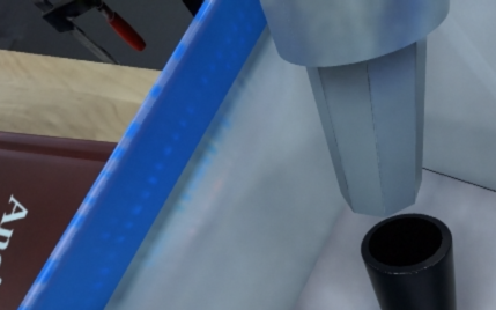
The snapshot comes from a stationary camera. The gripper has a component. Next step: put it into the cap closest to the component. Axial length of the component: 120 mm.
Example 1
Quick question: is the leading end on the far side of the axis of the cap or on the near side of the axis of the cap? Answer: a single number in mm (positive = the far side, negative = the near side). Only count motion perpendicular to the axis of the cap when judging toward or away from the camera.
-2.8
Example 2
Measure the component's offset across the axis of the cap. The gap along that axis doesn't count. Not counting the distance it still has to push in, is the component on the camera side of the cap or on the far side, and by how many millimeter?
On the camera side, 2.8 mm.
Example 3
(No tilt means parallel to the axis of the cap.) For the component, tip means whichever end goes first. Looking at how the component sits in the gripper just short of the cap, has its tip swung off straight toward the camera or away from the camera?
Its tip has swung 15° away from the camera.
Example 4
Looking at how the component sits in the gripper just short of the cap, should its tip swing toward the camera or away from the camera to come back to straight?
Its tip should swing 15° toward the camera.
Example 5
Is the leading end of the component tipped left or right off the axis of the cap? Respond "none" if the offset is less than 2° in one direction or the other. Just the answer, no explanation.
Left
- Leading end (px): [380, 187]
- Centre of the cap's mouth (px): [403, 239]
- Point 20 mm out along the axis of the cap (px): [388, 168]
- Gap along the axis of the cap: 17.8 mm
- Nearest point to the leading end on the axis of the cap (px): [390, 177]
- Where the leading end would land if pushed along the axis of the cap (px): [395, 249]
